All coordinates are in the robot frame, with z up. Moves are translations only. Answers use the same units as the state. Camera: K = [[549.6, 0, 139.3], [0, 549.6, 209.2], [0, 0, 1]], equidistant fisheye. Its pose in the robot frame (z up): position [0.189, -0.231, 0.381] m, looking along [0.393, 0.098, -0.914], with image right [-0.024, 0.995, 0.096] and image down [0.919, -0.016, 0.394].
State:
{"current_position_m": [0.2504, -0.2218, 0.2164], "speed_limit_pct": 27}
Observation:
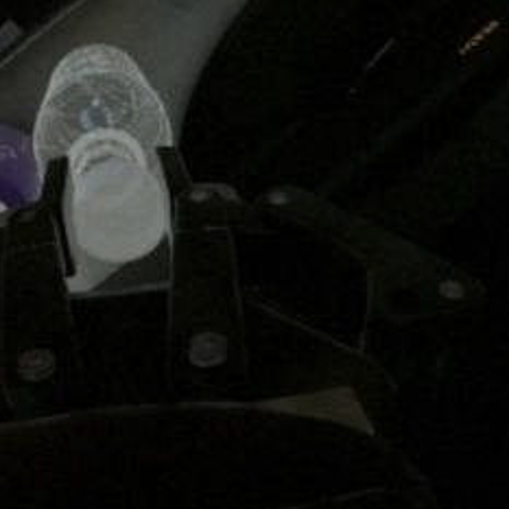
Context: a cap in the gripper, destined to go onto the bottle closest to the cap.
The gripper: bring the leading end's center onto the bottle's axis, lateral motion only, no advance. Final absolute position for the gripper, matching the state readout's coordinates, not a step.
[0.2541, -0.2239, 0.2164]
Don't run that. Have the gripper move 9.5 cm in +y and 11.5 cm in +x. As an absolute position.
[0.3654, -0.1268, 0.2164]
